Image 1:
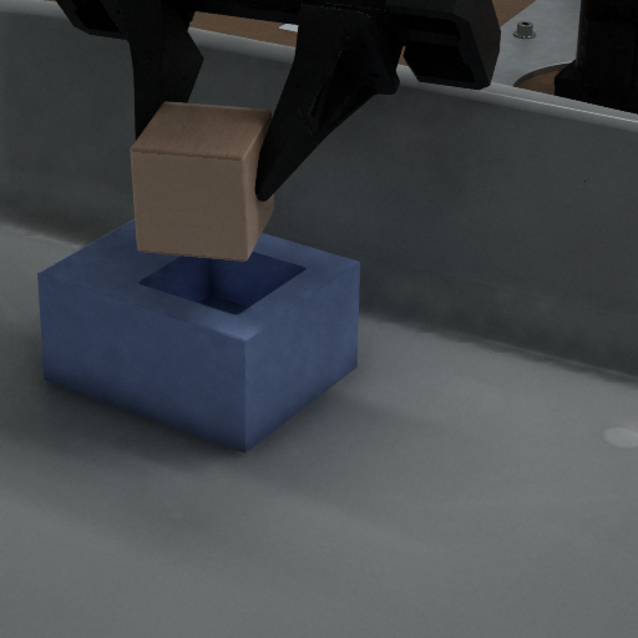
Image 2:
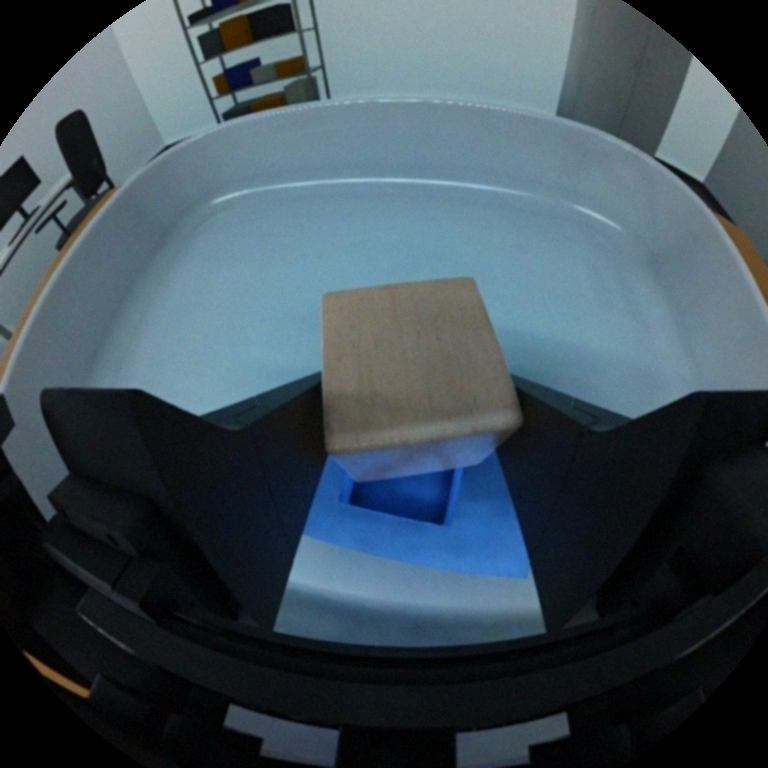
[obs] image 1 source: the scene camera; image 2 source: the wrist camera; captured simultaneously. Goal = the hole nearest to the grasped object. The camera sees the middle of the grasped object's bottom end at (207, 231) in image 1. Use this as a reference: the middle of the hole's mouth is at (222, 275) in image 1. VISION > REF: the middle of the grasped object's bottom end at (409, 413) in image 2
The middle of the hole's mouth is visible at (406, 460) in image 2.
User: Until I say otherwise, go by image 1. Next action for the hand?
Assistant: Swing the grasped object's tail end 2° further from the camera, pivoting on its lower end. Roll it 21° clockwise, as seen from its tail end. Shift the grasped object 6.1 mm to the right and 11.8 mm further from the camera. Then slide it straight in.
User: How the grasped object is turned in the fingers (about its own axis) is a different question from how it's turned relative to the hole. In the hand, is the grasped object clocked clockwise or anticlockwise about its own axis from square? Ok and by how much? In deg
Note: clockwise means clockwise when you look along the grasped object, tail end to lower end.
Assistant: 9° anticlockwise
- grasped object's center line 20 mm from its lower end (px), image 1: (205, 186)
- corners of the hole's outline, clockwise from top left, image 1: (136, 283), (209, 238), (307, 268), (236, 315)
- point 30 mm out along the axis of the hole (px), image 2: (406, 446)
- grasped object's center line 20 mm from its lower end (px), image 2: (410, 391)
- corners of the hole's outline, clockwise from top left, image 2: (366, 395), (471, 416), (451, 528), (337, 503)
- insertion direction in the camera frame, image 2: [0.07, 0.39, 0.92]
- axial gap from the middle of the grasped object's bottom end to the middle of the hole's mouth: 25.7 mm
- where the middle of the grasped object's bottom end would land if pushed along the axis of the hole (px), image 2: (408, 431)
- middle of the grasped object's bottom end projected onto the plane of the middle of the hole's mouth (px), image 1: (208, 288)
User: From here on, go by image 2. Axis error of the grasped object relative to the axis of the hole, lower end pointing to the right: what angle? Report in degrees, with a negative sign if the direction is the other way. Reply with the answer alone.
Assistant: -1
